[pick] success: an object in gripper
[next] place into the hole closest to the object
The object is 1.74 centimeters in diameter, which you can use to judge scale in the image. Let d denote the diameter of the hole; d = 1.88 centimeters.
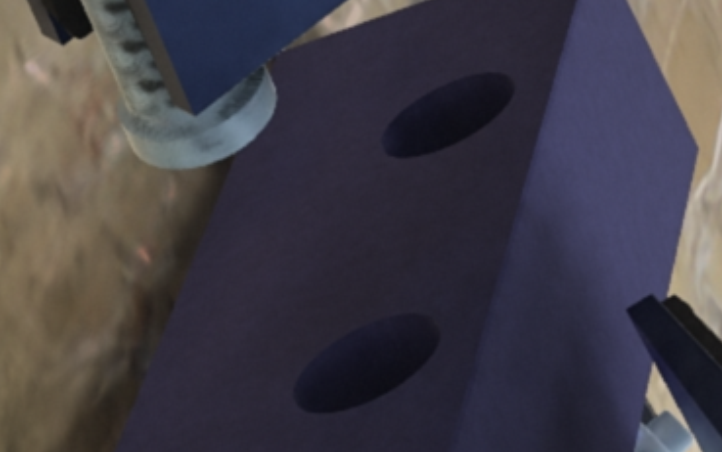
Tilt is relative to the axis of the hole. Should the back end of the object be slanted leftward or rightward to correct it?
It should be slanted leftward.
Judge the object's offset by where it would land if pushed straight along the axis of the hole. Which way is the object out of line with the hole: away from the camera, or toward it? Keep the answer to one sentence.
It is out of line away from the camera.
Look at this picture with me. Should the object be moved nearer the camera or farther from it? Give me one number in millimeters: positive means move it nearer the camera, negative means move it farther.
+7.1 mm
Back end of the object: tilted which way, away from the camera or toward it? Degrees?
Toward the camera, 14°
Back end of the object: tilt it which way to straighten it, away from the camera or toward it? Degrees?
Away from the camera, 14°
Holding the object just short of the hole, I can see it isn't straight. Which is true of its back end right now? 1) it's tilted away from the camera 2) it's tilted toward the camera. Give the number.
2
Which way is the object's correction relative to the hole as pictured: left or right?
Right
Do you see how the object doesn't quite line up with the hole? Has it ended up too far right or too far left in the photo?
It's ended up too far left.
